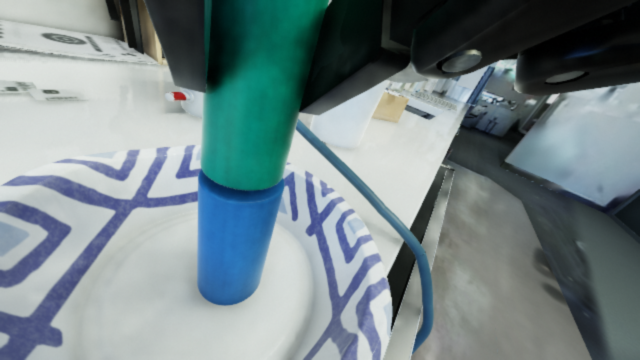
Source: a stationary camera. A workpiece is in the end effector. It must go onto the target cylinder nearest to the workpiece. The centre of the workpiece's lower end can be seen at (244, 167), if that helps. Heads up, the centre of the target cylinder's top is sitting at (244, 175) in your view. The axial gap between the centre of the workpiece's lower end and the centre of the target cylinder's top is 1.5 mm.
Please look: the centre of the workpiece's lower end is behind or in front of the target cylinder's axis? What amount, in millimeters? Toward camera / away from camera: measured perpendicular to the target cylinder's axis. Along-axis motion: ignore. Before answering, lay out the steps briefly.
Lower end at (244, 167), target cylinder at (244, 175)
Gap along the axis ≈ 1.5 mm
Pushed straight on, it lands at (243, 171)
Its miss has a component of 3.9 px away from the viewer
Scale that way ≈ 1.51 px/mm
Offset = 3.9 / 1.51 = 2.6 mm
Answer: Behind, 2.6 mm

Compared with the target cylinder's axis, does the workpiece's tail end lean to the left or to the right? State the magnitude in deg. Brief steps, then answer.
Lower end at (244, 167)
30 mm back along its center line: (257, 82)
If it were straight, that would be at (256, 82)
The difference has a component of 1.6 px to the right
At about 3.6 px/mm, that's 1.6 / 3.6 = 0.4 mm
Its tail end leans asin(0.4 / 30) = 1° that way, so its lower end points to the left
Answer: Right, 1°
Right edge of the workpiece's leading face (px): (283, 173)
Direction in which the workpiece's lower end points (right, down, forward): [-0.30, 0.82, 0.50]
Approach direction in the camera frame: [-0.28, 0.82, 0.50]
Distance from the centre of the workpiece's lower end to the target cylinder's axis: 2.6 mm
